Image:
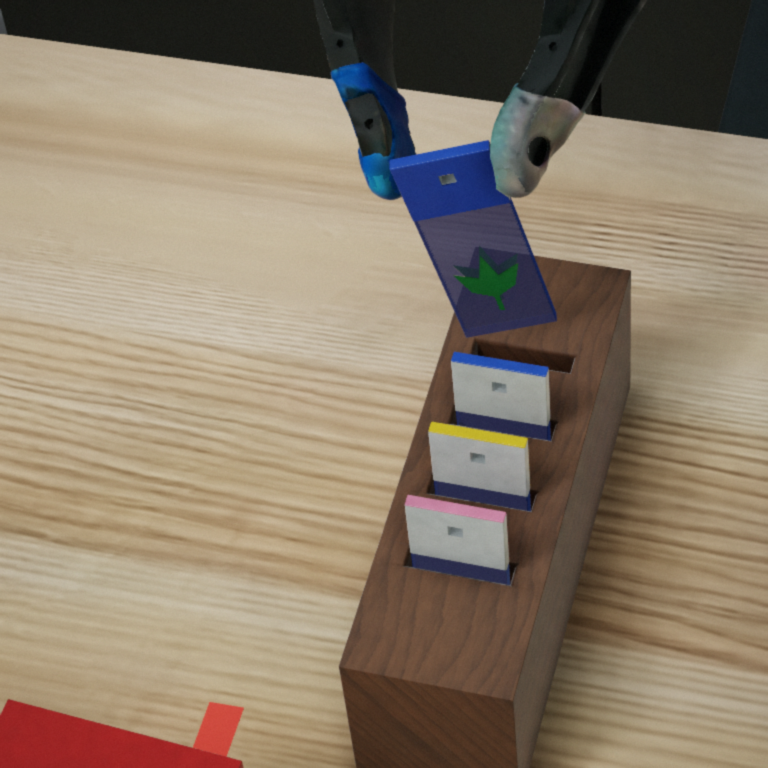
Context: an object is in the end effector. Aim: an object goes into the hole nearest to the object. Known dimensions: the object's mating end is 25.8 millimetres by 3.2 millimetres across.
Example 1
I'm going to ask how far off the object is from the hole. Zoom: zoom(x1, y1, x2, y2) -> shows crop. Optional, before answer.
zoom(310, 50, 720, 460)
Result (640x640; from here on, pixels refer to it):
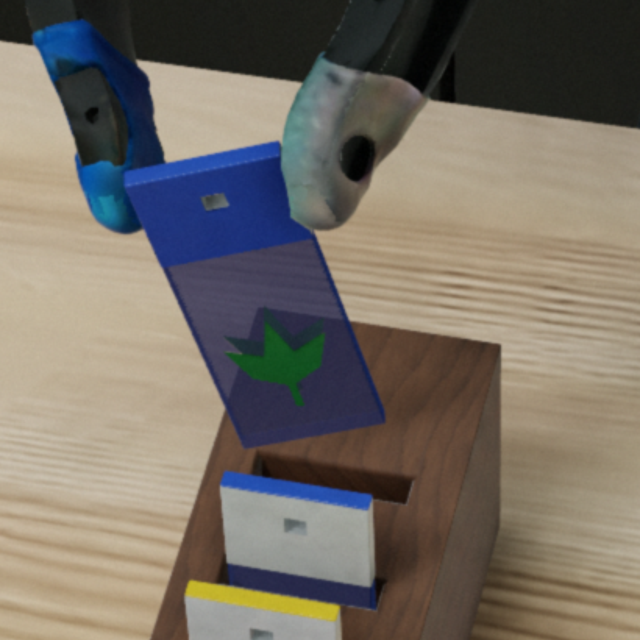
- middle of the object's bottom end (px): (314,429)
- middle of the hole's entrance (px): (332,477)
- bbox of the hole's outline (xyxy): [250, 450, 415, 503]
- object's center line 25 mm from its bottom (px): (279,347)
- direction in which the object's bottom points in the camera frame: [0.28, 0.55, 0.79]
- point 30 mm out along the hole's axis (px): (327,368)
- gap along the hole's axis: 13.4 mm
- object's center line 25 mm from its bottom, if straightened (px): (308,337)
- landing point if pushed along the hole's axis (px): (316,477)

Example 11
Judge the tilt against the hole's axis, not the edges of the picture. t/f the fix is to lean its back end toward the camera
false

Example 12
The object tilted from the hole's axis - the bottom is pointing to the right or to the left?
right

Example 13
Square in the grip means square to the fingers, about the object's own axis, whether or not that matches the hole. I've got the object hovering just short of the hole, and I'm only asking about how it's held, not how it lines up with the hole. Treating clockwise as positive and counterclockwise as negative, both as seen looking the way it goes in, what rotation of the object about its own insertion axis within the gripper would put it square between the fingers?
15°

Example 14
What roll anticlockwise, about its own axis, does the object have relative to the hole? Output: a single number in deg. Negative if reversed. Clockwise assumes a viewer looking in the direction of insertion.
16

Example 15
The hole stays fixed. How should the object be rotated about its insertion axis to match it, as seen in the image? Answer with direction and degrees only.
clockwise 16 degrees

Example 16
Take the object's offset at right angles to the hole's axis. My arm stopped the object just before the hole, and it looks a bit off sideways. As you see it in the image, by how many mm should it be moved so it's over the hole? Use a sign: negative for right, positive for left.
-2.9 mm

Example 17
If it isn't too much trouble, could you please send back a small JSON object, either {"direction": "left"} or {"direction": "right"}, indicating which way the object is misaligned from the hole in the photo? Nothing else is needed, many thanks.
{"direction": "left"}
